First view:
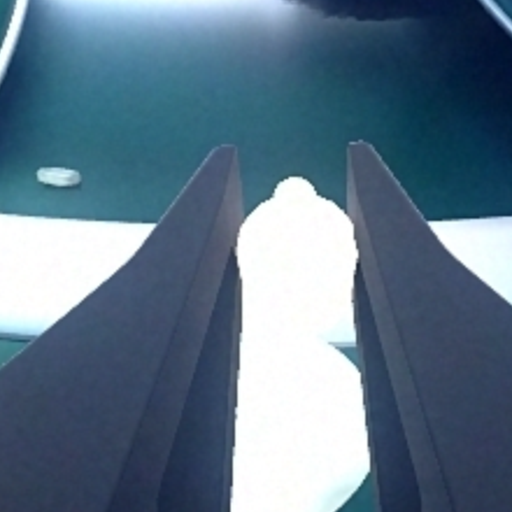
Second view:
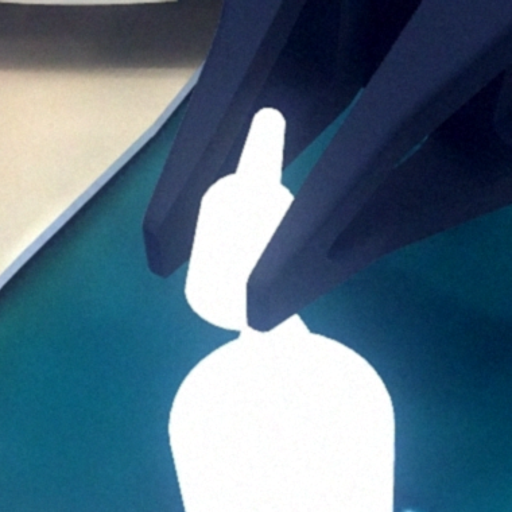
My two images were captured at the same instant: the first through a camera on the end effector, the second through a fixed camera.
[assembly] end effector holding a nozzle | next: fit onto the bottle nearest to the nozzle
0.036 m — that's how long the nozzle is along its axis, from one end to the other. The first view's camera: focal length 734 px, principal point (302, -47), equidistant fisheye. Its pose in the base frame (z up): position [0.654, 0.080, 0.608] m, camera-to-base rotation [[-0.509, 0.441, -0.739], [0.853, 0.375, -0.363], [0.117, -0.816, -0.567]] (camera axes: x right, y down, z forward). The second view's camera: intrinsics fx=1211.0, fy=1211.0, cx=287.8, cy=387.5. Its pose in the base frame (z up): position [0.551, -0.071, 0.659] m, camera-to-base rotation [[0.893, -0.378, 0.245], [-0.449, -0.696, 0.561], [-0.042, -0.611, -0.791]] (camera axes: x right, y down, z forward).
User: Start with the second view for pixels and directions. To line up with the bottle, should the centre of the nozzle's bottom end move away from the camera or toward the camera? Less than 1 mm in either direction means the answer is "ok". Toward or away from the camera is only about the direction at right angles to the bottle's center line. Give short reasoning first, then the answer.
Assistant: The second view: leading end at (234, 294), bottle at (274, 335)
The first view: leading end at (299, 285), bottle at (277, 376)
Let g be the gap along the axis, d the offset away from the second view's camera, and s the offset to the right in the second view
s ≈ -6.3 mm
In the second view it looks 7.3 mm out along the axis: 0.65 g + 0.76 d + 0.02 s = 7.3
In the first view it looks 14.9 mm out along the axis: 0.38 g - 0.6 d - 0.7 s = 14.9
Solving: g = 18.3 mm, d = -5.9 mm
Final answer: Away
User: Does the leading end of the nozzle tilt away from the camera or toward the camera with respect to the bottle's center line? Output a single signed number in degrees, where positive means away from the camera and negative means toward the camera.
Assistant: -4
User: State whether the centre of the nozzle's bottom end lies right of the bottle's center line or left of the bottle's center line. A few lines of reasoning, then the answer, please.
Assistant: Leading end at (234, 294), bottle at (274, 335)
Gap along the axis ≈ 18.3 mm
Pushed straight on, it lands at (242, 362)
Its miss has a component of 34.3 px left
Scale that way ≈ 5.45 px/mm
Offset = 34.3 / 5.45 = 6.3 mm
Final answer: Left
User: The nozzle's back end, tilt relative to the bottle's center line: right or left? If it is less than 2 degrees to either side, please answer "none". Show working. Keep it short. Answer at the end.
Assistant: Leading end at (234, 294)
30 mm back along its center line: (266, 152)
If it were straight, that would be at (219, 161)
The difference has a component of 47.6 px right
At about 6.61 px/mm, that's 47.6 / 6.61 = 7.2 mm
Its back end leans asin(7.2 / 30) = 14° that way, so its leading end points left
Final answer: Right
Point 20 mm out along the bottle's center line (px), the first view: (290, 327)
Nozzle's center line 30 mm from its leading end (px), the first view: (289, 210)
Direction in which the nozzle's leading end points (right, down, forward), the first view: [0.03, 0.69, 0.72]
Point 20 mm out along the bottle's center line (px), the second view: (268, 260)
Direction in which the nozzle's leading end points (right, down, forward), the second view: [-0.19, 0.67, 0.72]
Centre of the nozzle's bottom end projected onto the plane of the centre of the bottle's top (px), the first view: (287, 334)
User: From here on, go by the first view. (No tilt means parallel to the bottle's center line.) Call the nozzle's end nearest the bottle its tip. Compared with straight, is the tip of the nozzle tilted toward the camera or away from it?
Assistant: The tip is tilted 13° away from the camera.
